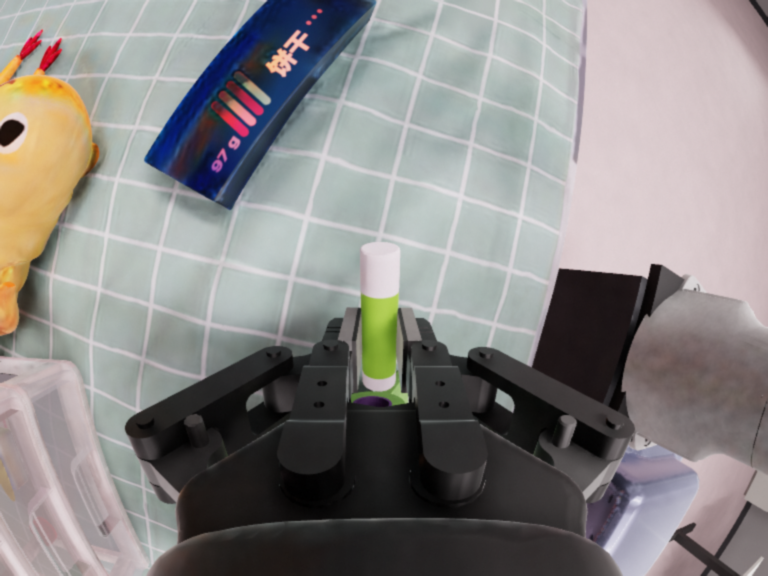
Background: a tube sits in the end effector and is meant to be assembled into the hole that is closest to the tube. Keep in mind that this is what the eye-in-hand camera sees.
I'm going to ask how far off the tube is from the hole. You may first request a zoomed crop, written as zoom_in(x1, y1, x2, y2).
zoom_in(300, 280, 470, 450)
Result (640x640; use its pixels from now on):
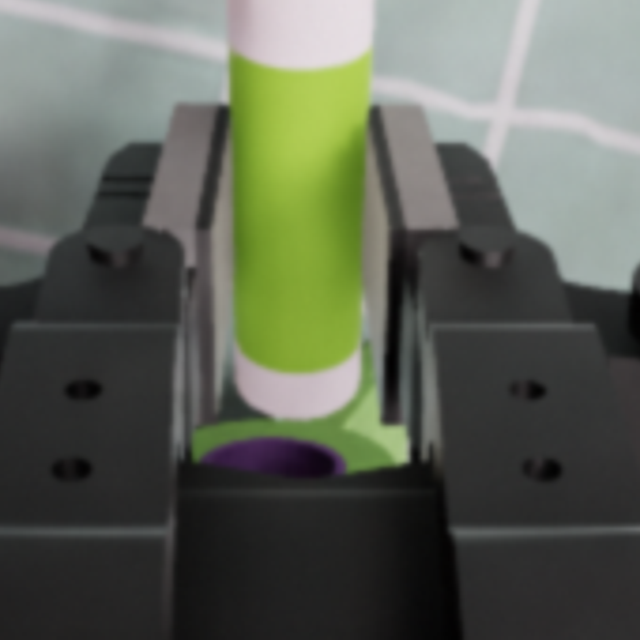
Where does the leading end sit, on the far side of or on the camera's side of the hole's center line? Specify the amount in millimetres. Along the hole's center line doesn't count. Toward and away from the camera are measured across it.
camera's side, 1.8 mm
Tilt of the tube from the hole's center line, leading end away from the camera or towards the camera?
away
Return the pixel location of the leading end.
[297, 381]
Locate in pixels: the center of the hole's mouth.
[272, 465]
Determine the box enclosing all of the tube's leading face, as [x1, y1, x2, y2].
[235, 343, 359, 422]
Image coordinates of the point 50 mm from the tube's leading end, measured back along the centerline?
[299, 43]
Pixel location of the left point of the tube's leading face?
[235, 381]
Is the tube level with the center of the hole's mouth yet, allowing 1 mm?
no
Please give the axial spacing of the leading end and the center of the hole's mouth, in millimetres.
13.1 mm
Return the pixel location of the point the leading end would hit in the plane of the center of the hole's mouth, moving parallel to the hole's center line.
[297, 470]
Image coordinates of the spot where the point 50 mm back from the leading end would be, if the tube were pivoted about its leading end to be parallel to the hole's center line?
[299, 4]
